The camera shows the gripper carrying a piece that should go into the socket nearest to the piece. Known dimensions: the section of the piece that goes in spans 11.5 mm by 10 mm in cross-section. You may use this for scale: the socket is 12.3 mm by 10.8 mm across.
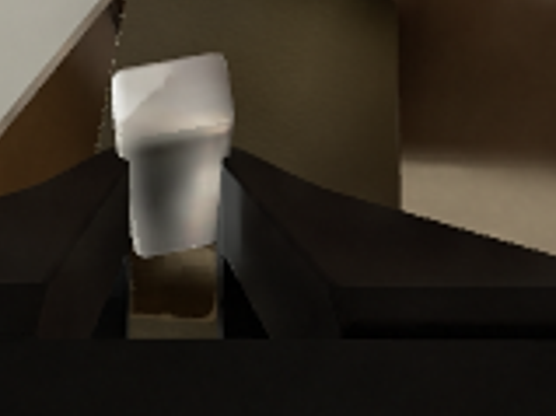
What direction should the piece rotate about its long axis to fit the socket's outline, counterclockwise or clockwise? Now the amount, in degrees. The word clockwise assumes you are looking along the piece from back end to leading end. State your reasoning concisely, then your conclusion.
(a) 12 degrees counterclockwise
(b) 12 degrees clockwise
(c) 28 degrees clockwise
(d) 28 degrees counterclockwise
Across its leading end, its midline runs from (131, 226) to (208, 219)
Matched to the socket, that would run from (131, 219) to (208, 226)
So it's rolled about 12° counterclockwise
=> b
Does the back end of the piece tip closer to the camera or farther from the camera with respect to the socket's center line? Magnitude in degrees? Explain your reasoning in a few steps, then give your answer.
If it were straight, the piece would be seen about 37° from end-on
It's seen about 30° from end-on
Its back end leans 37 - 30 = 7° closer to the camera, so its leading end points farther from the camera
=> closer, 7 degrees
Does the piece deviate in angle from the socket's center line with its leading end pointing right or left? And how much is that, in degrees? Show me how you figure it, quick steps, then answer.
Leading end at (169, 223)
20 mm back along its center line: (168, 129)
If it were straight, that would be at (167, 112)
The difference has a component of 1.2 px right
At about 9.24 px/mm, that's 1.2 / 9.24 = 0.1 mm
Its back end leans asin(0.1 / 20) = 0° that way
=> 0 degrees
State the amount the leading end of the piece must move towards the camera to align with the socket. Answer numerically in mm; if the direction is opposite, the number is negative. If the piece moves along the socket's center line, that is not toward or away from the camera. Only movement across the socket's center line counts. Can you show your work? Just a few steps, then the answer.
Leading end at (169, 223), socket at (169, 280)
Gap along the axis ≈ 16.9 mm
Pushed straight in, it lands at (171, 302)
Its miss has a component of 21.6 px closer to the camera
Scale that way ≈ 6.56 px/mm
Offset = 21.6 / 6.56 = 3.3 mm
=> -3.3
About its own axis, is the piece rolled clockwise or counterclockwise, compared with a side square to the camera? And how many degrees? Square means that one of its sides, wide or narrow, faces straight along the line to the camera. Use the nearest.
counterclockwise, 6 degrees
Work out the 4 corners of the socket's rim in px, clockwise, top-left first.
(127, 242), (219, 250), (212, 320), (116, 311)
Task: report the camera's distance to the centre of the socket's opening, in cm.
17.4 cm
